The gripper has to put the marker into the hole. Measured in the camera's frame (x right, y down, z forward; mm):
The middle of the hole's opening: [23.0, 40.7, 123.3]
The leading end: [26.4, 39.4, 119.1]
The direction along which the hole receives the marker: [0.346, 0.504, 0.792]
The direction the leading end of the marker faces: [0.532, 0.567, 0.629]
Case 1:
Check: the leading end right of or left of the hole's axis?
right
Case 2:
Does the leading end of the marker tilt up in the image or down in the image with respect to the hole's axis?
down
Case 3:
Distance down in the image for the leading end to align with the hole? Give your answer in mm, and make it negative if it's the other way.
-1.1
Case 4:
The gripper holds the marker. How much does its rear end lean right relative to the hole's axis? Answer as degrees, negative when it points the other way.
-12
